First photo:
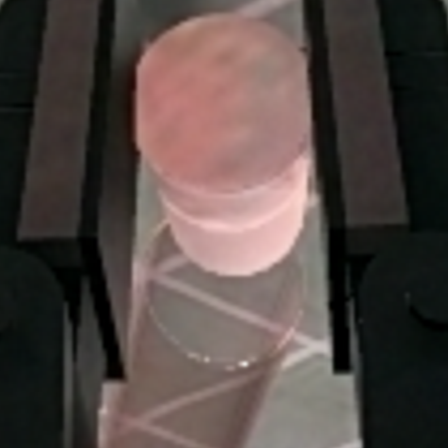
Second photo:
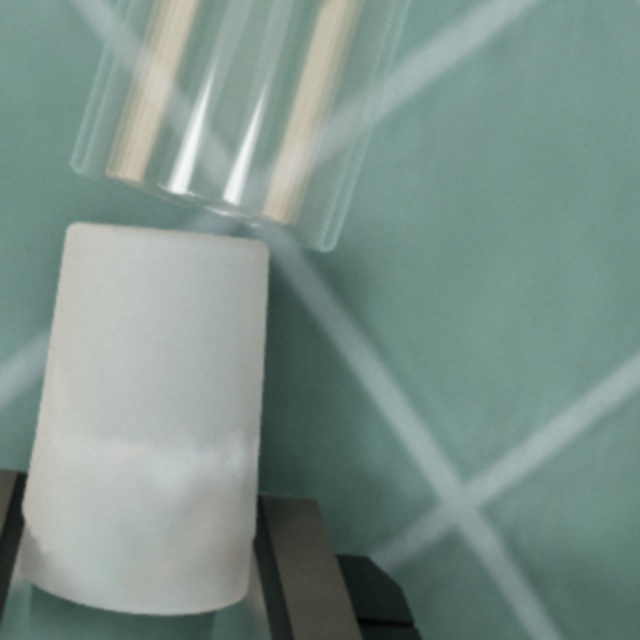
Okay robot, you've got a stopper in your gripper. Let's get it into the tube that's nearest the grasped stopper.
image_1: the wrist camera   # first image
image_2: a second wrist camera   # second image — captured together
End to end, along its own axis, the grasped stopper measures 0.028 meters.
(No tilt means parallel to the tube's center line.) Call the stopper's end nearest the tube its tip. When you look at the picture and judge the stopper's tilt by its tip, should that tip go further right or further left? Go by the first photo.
The tip should go further left.
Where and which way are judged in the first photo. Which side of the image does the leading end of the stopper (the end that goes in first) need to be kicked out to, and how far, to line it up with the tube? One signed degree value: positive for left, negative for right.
10°
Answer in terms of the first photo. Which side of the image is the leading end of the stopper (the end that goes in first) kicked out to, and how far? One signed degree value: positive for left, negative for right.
-10°
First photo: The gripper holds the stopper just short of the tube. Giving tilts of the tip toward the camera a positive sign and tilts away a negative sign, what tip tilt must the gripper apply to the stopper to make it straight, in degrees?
+7°
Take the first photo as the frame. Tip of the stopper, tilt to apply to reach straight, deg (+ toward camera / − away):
7°
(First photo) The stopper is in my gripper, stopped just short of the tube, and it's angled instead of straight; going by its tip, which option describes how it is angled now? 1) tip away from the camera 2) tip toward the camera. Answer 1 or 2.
1
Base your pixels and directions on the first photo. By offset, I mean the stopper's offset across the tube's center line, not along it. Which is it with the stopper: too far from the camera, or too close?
Too far from the camera, 7.0 mm.
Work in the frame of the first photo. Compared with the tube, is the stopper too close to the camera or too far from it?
Too far
